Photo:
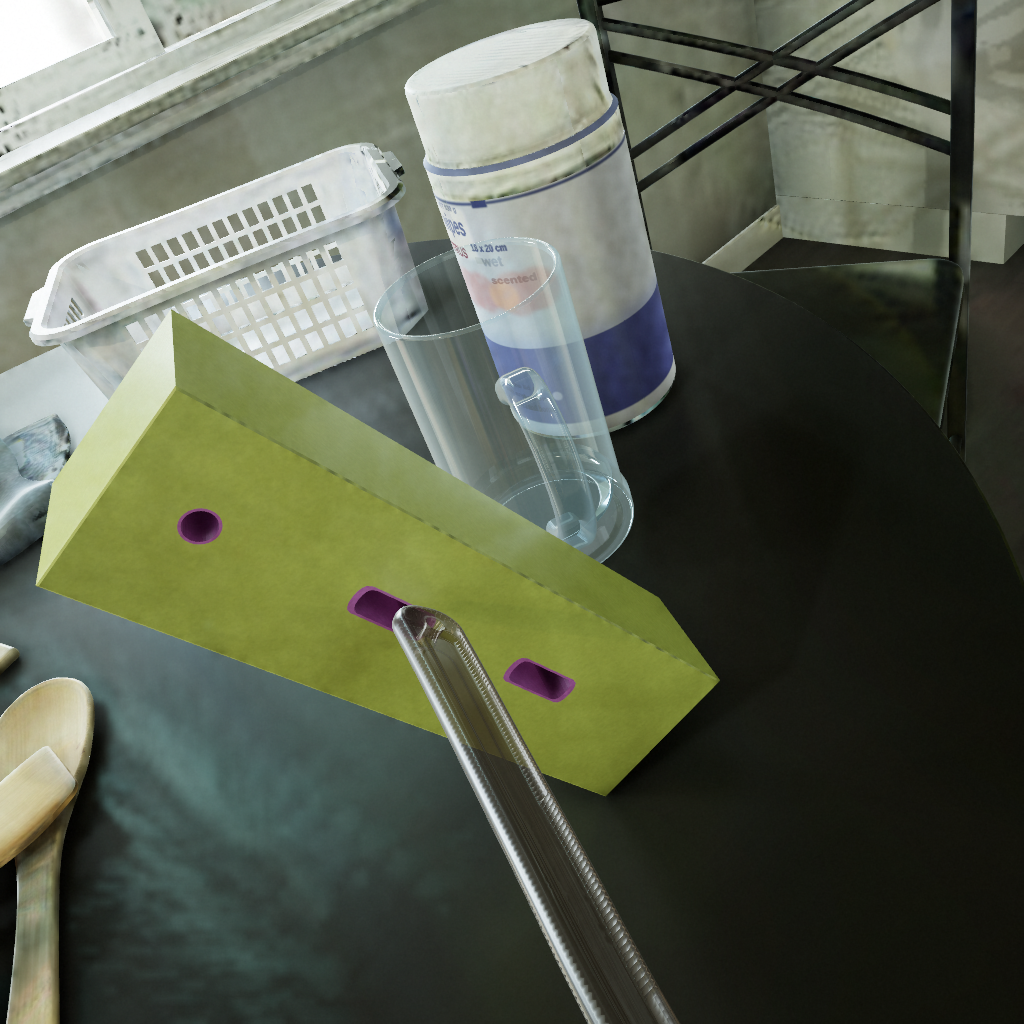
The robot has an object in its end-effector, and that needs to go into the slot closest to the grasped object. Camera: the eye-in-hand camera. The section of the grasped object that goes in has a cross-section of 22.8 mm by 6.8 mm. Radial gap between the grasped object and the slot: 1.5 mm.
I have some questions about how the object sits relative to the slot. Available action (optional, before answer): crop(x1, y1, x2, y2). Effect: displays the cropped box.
crop(310, 550, 610, 850)
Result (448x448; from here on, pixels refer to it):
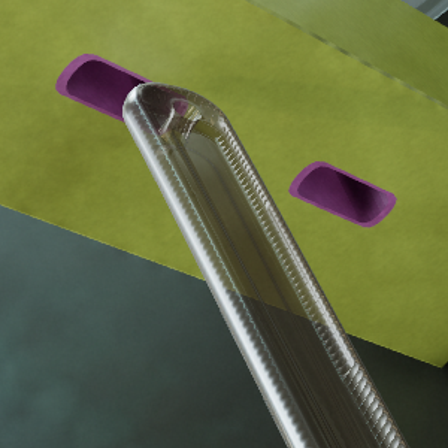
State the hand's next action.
Tilt the object's tail end 4 degrees left, pivoting on its leading end. Turn it 12 degrees clockwise, as seen from its tail end. Shift the object 8 mm left. Then push it straight in.
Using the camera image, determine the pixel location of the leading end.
(162, 93)
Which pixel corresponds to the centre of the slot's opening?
(123, 95)
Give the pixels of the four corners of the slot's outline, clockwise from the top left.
(87, 55), (185, 100), (157, 133), (59, 90)
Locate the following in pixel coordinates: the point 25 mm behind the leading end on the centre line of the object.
(202, 169)
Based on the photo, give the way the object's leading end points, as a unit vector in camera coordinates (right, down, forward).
[-0.38, -0.49, 0.78]
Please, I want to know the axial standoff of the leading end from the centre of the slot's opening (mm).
5
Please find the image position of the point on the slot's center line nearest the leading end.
(128, 109)
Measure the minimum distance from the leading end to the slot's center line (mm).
8
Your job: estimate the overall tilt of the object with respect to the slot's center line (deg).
4
